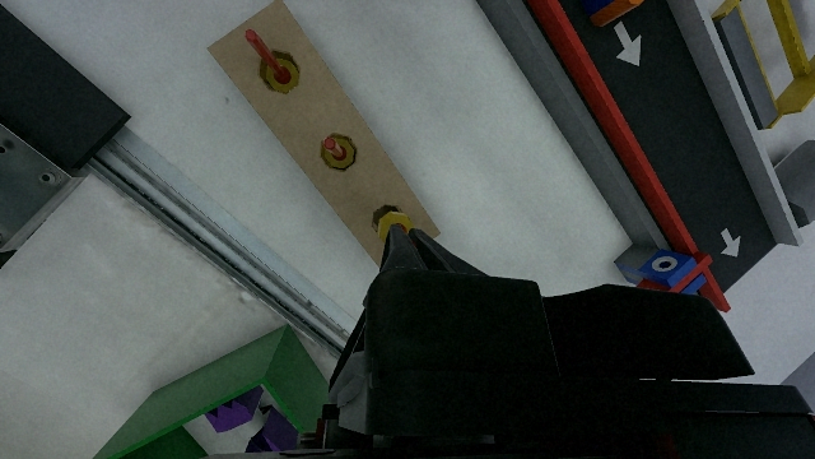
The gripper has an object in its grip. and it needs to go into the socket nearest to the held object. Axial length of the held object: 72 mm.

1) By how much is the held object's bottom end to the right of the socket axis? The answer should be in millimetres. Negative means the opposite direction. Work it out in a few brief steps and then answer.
Leading end at (390, 223), socket at (389, 221)
Gap along the axis ≈ 17.6 mm
Pushed straight in, it lands at (388, 219)
Its miss has a component of 1.1 px to the left
Scale that way ≈ 1.3 px/mm
Offset = 1.1 / 1.3 = 0.8 mm
Answer: -0.8
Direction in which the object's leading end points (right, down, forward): [-0.20, -0.20, 0.96]
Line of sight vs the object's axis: 13°
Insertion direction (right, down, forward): [-0.17, -0.20, 0.96]
